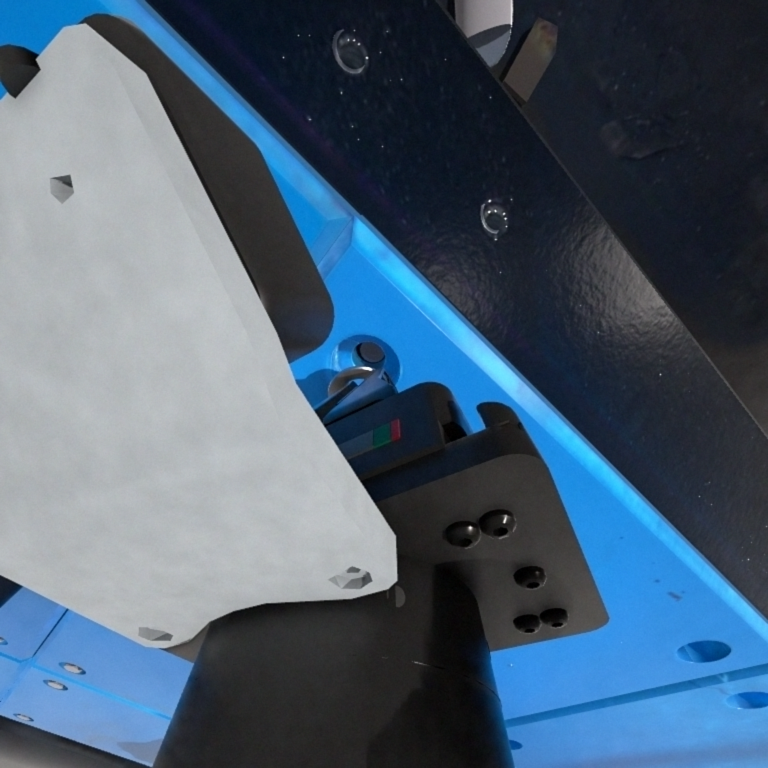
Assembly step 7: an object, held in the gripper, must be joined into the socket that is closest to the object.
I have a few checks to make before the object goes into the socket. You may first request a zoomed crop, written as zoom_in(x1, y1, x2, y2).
zoom_in(280, 330, 420, 470)
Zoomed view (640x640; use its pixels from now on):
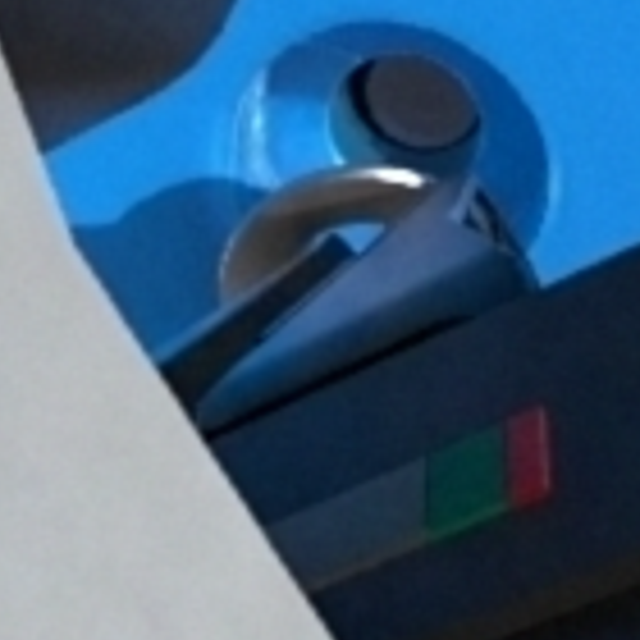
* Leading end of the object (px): (357, 277)
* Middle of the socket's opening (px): (386, 176)
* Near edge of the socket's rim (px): (438, 33)
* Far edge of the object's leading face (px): (319, 381)
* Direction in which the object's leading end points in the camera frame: [-0.17, -0.55, 0.81]
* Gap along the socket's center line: 21.8 mm
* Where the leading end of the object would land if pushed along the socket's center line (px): (388, 191)
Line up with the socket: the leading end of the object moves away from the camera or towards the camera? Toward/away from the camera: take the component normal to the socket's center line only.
Towards
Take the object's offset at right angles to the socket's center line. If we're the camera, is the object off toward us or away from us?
away from us
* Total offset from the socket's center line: 2.1 mm
